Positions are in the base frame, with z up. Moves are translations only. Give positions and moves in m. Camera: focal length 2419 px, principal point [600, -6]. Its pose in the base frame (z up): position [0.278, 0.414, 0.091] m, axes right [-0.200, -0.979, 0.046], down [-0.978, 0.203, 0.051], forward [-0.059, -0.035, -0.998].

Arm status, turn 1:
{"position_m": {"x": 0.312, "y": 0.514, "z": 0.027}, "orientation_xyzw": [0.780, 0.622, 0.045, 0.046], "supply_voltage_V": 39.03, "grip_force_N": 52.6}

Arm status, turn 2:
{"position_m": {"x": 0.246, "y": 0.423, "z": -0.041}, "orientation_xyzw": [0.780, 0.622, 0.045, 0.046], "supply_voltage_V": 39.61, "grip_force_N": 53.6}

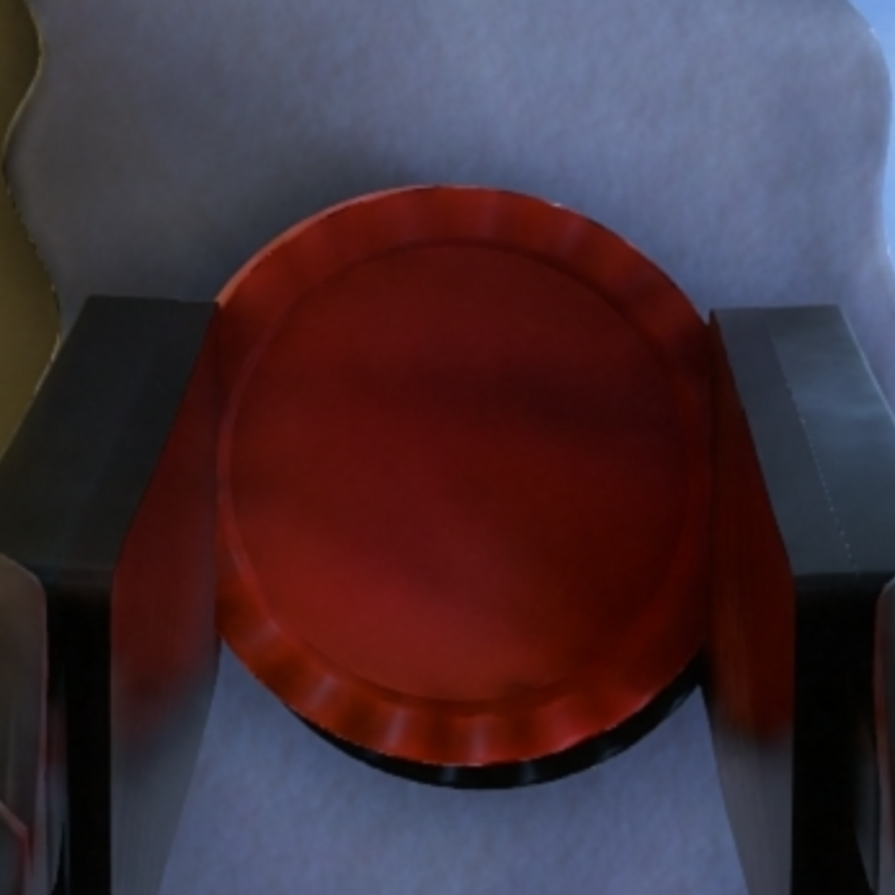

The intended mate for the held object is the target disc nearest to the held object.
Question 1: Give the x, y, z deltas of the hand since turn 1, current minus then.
{"x": -0.066, "y": -0.091, "z": -0.068}
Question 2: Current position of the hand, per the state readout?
{"x": 0.246, "y": 0.423, "z": -0.041}
